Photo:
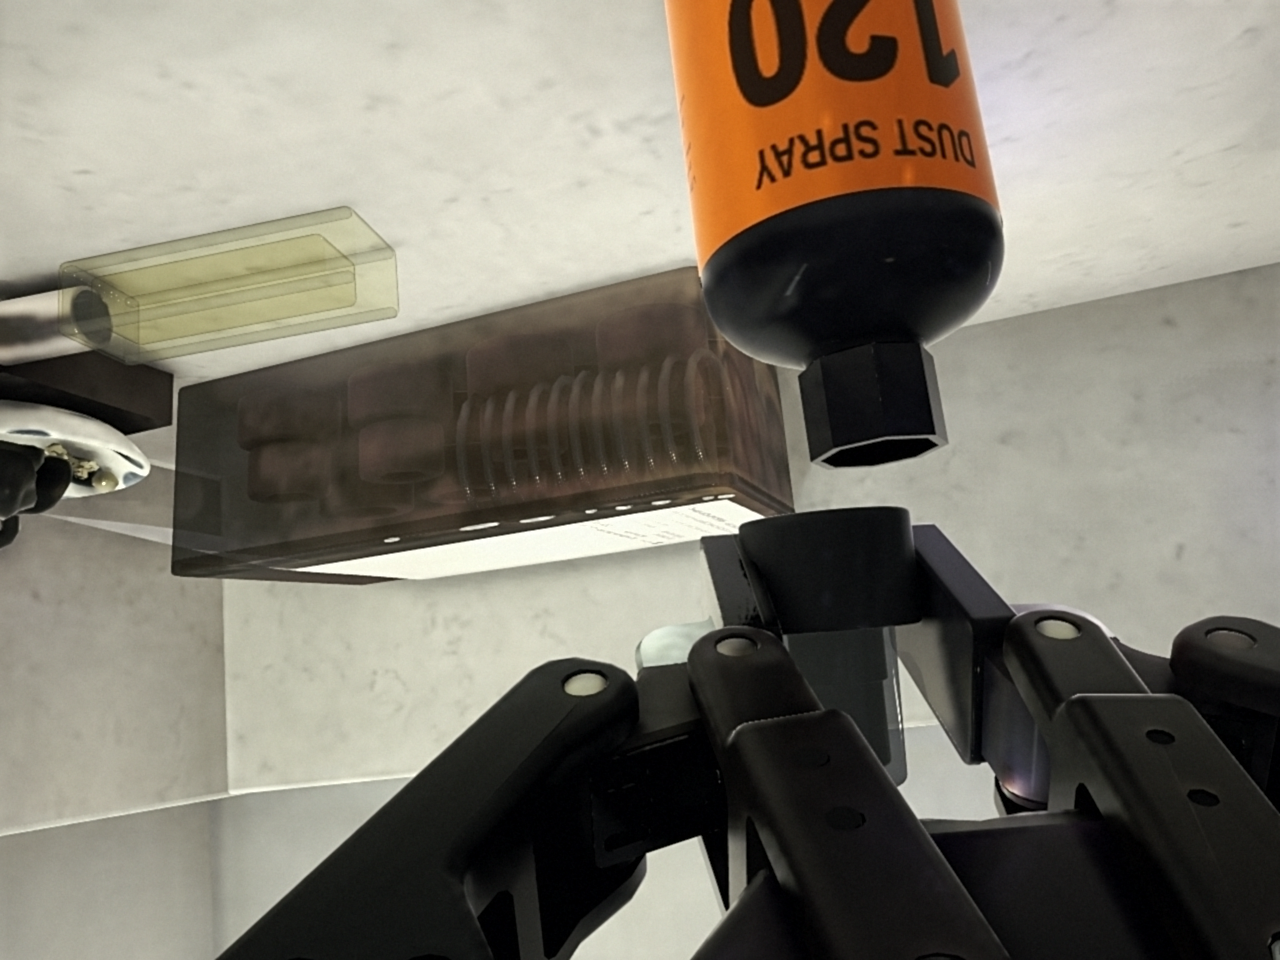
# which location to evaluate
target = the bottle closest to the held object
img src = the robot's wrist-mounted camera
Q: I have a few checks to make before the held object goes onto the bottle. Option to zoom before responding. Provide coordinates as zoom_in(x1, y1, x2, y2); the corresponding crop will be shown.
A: zoom_in(600, 280, 1030, 710)
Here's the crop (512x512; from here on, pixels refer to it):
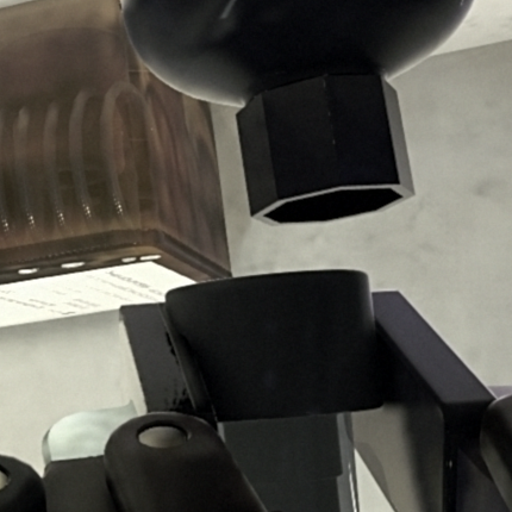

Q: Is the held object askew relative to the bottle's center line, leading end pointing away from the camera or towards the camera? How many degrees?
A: Towards, 4 degrees

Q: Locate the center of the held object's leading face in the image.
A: (264, 281)

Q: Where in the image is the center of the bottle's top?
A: (331, 206)

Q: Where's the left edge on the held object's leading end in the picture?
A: (164, 291)

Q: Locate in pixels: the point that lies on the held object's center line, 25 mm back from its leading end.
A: (286, 478)

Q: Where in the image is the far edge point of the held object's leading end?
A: (269, 288)

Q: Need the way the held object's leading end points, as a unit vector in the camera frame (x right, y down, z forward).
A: [-0.08, -0.99, 0.13]

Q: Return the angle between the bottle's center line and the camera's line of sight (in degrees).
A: 78 degrees

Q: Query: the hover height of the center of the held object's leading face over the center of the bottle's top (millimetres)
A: 8.4 mm

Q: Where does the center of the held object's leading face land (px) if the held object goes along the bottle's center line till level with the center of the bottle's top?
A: (255, 218)
